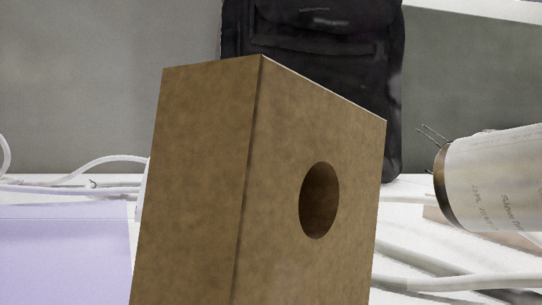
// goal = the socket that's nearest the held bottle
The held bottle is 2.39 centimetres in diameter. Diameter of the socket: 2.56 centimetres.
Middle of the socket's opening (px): (320, 200)
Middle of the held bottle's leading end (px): (453, 185)
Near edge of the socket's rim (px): (298, 198)
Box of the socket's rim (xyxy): [298, 161, 339, 239]
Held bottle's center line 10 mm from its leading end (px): (494, 181)
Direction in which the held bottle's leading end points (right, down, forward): [-0.61, 0.16, 0.78]
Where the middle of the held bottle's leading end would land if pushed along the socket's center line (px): (323, 172)
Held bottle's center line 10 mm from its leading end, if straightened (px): (497, 189)

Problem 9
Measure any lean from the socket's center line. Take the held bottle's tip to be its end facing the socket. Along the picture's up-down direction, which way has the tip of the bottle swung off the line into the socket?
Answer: Downward

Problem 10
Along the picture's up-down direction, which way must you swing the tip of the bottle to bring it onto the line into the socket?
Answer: Upward

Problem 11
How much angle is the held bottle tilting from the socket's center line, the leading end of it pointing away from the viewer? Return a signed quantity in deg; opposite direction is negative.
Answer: 15
